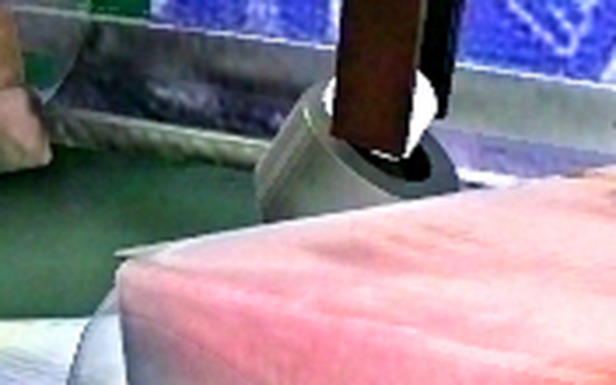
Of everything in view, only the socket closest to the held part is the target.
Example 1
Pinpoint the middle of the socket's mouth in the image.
(384, 143)
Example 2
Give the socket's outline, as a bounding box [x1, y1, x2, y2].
[335, 104, 431, 181]
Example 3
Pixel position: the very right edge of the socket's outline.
(430, 176)
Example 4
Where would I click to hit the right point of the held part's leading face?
(409, 154)
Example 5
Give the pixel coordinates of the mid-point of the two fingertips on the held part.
(390, 118)
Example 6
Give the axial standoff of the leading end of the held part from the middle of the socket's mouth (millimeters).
2.0 mm
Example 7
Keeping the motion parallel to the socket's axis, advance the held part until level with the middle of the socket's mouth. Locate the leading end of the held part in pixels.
(364, 127)
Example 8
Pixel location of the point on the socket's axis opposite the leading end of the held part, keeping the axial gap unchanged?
(387, 138)
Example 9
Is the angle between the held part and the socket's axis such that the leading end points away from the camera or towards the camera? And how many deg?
Towards, 1.2°
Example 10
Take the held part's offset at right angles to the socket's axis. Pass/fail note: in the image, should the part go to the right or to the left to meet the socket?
To the right
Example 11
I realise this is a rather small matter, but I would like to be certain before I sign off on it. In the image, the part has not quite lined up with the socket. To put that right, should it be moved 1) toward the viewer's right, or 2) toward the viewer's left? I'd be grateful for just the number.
1
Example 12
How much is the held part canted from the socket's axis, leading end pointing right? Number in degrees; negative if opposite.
-1.4
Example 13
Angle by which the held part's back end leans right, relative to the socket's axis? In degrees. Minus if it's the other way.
1.4
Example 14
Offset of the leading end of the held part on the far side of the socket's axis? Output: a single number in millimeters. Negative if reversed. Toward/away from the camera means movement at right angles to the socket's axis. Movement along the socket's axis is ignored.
0.5
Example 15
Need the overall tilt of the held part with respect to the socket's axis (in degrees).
1.8°
